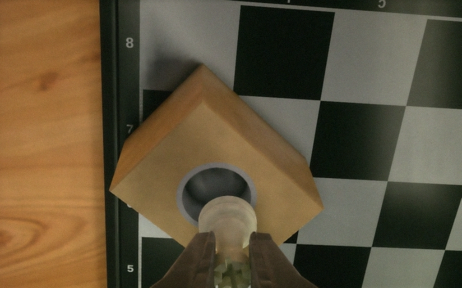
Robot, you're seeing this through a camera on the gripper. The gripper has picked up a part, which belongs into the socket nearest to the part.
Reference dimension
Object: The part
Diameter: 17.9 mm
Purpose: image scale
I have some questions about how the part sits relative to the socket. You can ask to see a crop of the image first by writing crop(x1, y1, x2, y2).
crop(140, 118, 310, 288)
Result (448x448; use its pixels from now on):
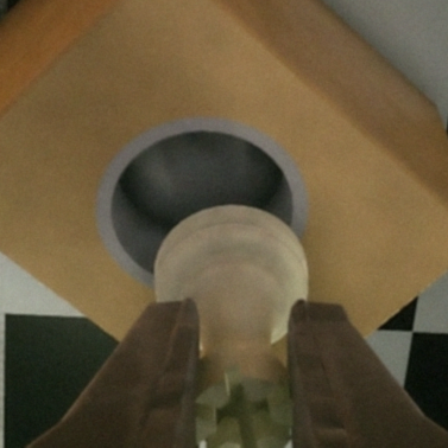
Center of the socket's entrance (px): (202, 210)
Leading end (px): (230, 268)
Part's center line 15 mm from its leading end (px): (236, 346)
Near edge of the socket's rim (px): (197, 130)
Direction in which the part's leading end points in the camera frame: [-0.05, -0.43, 0.90]
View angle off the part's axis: 34 degrees
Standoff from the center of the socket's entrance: 2.5 mm
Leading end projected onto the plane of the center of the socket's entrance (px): (229, 256)
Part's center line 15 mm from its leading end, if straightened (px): (235, 346)
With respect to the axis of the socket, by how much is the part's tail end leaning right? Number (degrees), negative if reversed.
0
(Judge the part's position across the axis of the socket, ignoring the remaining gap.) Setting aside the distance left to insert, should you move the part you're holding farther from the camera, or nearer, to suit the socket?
Nearer
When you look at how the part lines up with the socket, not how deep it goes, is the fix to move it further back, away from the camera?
No
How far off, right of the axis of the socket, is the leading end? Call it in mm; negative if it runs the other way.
3.0
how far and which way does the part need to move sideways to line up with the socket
3.0 mm left
